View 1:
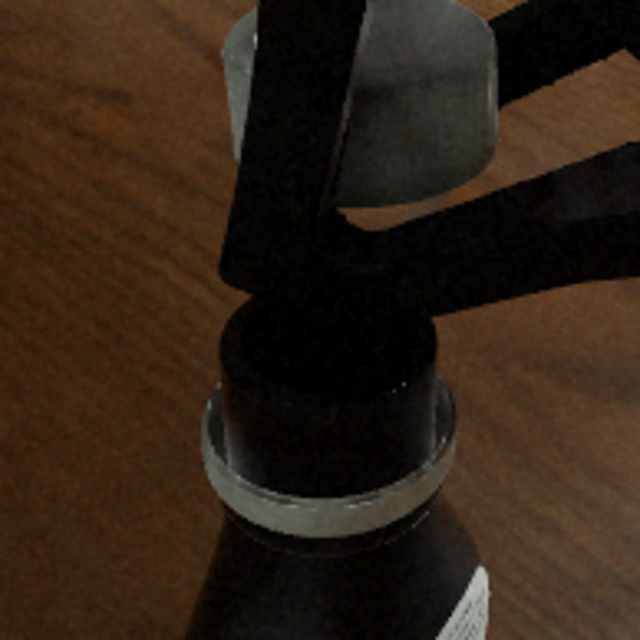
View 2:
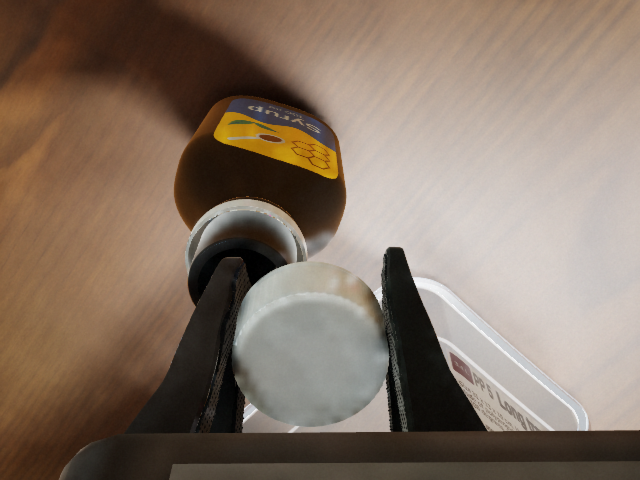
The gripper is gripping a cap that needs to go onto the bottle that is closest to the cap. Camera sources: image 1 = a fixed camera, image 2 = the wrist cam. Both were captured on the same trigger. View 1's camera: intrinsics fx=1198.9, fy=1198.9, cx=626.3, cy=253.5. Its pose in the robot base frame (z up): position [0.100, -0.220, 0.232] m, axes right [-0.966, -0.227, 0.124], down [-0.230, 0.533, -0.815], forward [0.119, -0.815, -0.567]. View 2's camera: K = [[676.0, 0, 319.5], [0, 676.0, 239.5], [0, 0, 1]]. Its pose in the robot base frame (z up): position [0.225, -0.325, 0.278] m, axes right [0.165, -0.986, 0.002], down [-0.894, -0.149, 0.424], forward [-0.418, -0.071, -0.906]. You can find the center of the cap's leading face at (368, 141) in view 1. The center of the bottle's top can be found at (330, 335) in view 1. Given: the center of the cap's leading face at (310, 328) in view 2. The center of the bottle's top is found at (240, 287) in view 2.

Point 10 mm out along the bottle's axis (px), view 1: (328, 265)
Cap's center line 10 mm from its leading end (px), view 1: (363, 64)
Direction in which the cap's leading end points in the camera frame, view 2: [-0.02, -0.36, 0.93]
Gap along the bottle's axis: 16.8 mm
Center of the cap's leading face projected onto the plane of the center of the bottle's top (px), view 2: (311, 289)
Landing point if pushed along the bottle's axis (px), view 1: (368, 256)
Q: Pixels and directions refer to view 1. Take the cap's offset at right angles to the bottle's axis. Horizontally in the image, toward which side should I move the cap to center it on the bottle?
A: The left.
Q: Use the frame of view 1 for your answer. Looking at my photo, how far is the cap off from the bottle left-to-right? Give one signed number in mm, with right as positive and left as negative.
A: +4.6 mm
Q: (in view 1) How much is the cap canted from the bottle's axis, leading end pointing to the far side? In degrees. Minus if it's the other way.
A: -2
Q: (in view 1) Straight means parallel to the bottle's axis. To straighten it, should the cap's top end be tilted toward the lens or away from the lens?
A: Toward the lens, 2 degrees.
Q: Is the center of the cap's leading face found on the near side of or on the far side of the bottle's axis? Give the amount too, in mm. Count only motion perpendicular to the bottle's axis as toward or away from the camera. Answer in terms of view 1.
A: 15.5 mm to the far side
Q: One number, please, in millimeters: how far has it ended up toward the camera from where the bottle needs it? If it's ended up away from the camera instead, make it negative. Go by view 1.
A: -15.5 mm
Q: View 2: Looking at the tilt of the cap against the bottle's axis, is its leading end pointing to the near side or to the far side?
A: Far side
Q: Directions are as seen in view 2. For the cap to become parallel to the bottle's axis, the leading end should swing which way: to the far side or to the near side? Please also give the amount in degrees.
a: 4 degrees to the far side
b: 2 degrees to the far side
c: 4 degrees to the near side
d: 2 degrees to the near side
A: c
